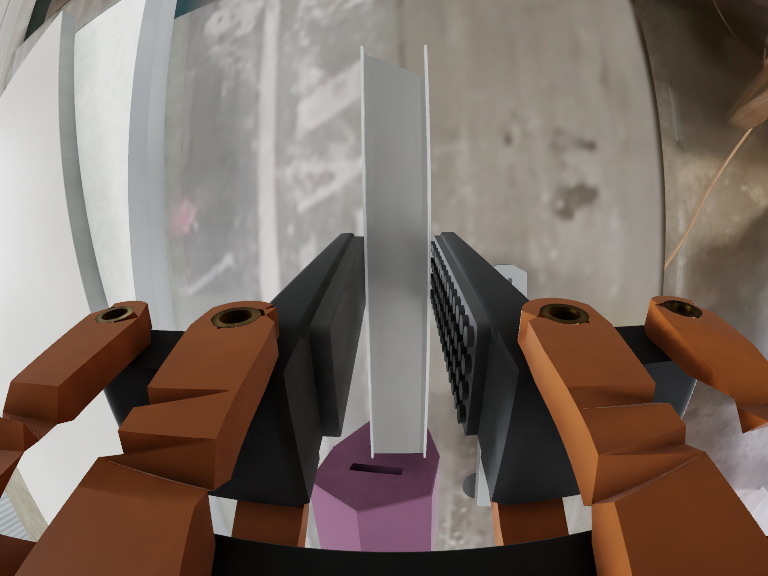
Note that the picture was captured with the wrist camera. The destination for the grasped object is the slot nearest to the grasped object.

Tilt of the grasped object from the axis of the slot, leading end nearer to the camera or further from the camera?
Further

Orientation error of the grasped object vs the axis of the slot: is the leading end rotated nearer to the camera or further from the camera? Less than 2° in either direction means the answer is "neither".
Further

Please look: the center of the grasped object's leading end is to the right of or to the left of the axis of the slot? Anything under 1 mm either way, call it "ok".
Right

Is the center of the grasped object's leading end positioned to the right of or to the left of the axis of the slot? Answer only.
Right
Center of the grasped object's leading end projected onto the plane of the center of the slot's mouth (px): (399, 477)
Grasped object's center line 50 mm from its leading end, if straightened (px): (392, 321)
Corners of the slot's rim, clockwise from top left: (352, 463), (404, 467), (401, 475), (348, 469)
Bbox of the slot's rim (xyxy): [348, 463, 404, 475]

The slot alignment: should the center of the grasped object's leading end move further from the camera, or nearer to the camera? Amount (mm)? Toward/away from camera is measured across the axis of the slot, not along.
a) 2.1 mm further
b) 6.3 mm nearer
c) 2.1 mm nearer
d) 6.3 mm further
d

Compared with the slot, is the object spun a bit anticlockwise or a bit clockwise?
anticlockwise

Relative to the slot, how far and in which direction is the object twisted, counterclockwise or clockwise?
It's twisted 12° counterclockwise.
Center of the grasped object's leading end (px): (398, 455)
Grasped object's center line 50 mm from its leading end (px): (398, 325)
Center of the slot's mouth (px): (376, 469)
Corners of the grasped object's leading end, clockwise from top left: (372, 451), (425, 451), (425, 457), (371, 458)
